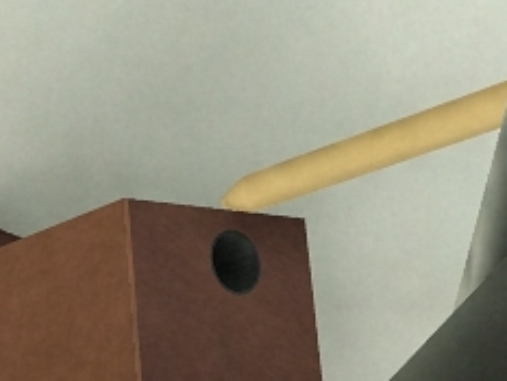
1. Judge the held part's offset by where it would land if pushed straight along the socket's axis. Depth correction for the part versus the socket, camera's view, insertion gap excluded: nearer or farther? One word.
farther
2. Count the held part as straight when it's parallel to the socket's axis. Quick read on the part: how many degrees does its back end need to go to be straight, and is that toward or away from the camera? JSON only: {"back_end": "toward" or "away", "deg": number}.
{"back_end": "toward", "deg": 3}
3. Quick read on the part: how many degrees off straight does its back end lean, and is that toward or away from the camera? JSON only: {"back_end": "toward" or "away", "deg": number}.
{"back_end": "away", "deg": 3}
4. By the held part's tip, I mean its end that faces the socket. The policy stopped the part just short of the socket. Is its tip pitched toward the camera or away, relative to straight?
Its tip is pitched toward the camera.
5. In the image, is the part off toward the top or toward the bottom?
Top
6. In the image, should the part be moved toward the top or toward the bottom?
Bottom
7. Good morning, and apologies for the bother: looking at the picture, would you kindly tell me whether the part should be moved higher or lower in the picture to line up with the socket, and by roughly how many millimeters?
Lower, by 8.8 mm
